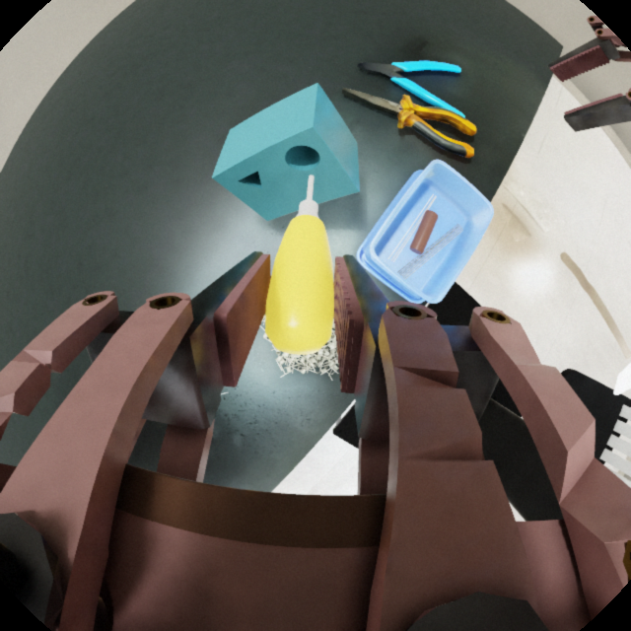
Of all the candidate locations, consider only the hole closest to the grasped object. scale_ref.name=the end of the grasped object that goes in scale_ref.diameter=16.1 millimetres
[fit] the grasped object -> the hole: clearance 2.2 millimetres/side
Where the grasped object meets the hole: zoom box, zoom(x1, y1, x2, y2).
zoom(200, 110, 410, 320)
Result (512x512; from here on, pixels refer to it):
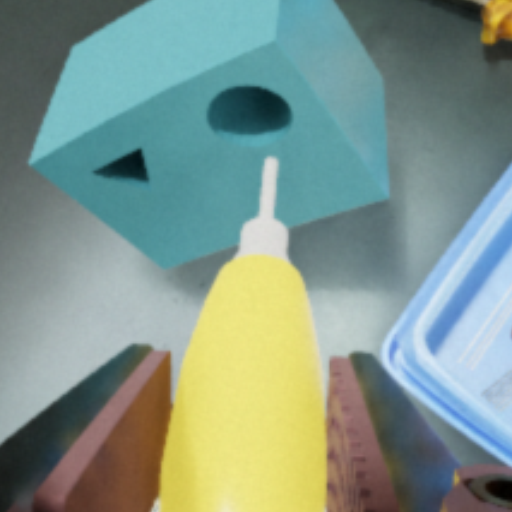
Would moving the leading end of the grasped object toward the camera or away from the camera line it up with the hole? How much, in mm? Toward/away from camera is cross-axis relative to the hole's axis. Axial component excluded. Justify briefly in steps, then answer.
Leading end at (271, 162), hole at (249, 117)
Gap along the axis ≈ 17.6 mm
Pushed straight in, it lands at (275, 111)
Its miss has a component of 8.0 px toward the camera
Scale that way ≈ 2.99 px/mm
Offset = 8.0 / 2.99 = 2.7 mm
Answer: 2.7 mm away
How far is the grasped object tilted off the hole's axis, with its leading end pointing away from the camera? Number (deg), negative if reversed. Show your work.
If it were straight, the grasped object would be seen about 46° from end-on
It's seen about 37° from end-on
Its back end leans 46 - 37 = 9° toward the camera, so its leading end points away from the camera
Answer: 9
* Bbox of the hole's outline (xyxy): [206, 85, 292, 146]
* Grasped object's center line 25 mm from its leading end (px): (264, 237)
